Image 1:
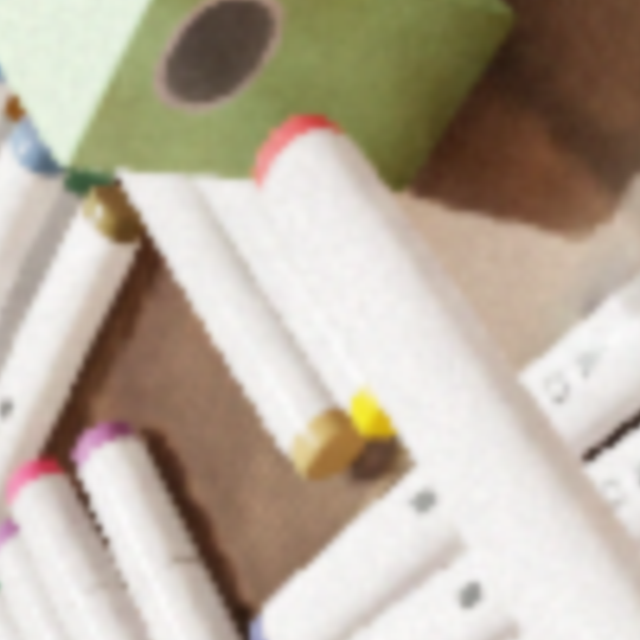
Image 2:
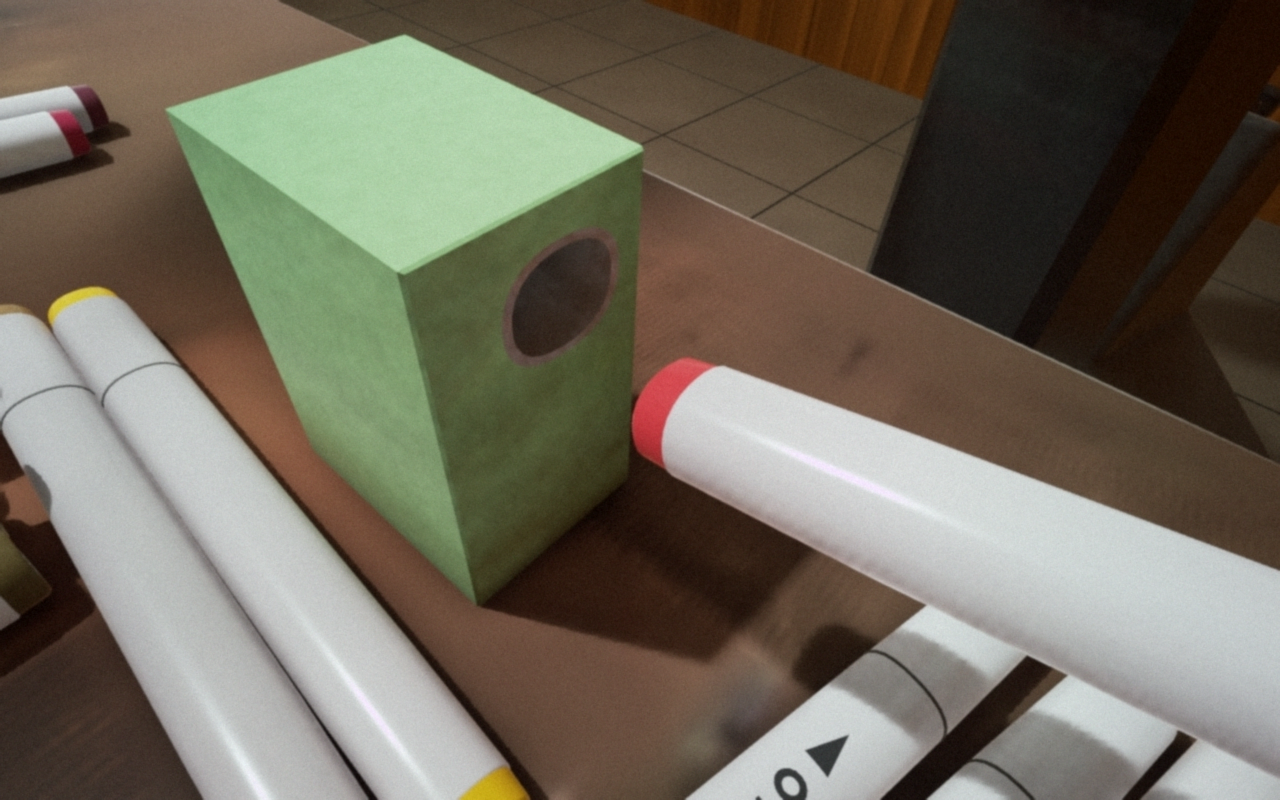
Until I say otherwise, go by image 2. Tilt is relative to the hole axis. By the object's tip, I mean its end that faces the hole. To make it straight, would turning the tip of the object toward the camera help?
Yes

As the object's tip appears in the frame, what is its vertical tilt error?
Tip tilted down

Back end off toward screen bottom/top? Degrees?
Toward screen top, 9°

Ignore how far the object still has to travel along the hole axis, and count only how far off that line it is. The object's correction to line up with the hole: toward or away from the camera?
Toward

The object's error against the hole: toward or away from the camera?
Away

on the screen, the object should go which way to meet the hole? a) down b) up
b

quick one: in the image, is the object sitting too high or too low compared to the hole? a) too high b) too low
b
